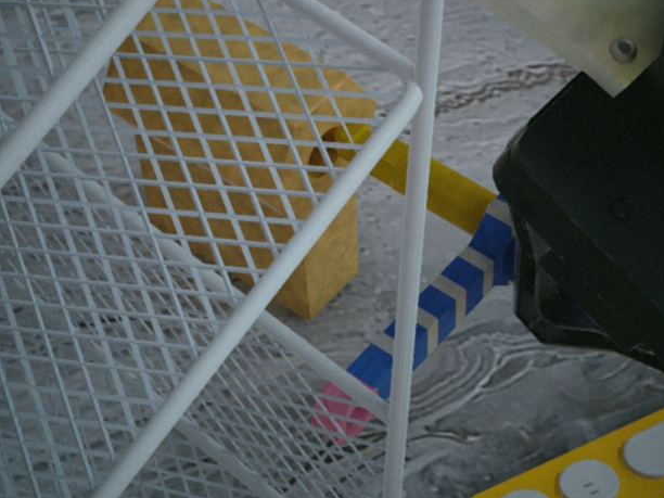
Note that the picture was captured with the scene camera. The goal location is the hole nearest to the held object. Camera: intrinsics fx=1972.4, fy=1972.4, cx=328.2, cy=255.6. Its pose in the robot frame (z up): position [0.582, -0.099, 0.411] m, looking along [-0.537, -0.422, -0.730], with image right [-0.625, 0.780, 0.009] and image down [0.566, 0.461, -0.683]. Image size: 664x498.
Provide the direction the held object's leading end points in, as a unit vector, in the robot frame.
[-0.01, -1.00, 0.01]
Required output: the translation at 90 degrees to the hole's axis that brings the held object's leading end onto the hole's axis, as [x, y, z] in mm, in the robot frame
[6.3, 0.0, -2.5]
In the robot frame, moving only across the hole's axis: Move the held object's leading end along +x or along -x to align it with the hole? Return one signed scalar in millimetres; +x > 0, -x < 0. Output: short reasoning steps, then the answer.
Move down in the image ≈ 6.5 mm, along [0.77, 0.00, -0.64]
Move farther from the camera ≈ -2.1 mm, along [-0.64, 0.00, -0.77]
x: 6.5 × 0.77 + -2.1 × -0.64 = 6.3 mm
So: 6.3
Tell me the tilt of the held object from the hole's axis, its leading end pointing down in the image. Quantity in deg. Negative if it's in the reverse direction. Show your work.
Leading end at [341, 132]
50 mm back along its center line: [499, 223]
If it were straight, that would be at [500, 220]
The difference has a component of 3.1 px down in the image
At about 4.07 px/mm, that's 3.1 / 4.07 = 0.8 mm
Its rear end leans asin(0.8 / 50) = 1° that way, so its leading end points up in the image
So: -1
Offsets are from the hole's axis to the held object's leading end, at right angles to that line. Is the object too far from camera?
Yes
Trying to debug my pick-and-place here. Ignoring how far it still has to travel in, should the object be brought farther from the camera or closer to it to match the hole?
Closer
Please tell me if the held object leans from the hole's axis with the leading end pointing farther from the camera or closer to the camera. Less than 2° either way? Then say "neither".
neither
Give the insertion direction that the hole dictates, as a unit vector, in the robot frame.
[0.00, -1.00, 0.00]
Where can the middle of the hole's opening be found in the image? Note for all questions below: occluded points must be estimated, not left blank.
[325, 152]
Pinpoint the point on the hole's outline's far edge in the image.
[337, 158]
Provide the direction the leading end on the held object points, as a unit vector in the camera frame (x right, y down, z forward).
[-0.77, -0.48, 0.42]
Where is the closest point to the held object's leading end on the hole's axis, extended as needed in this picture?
[326, 152]
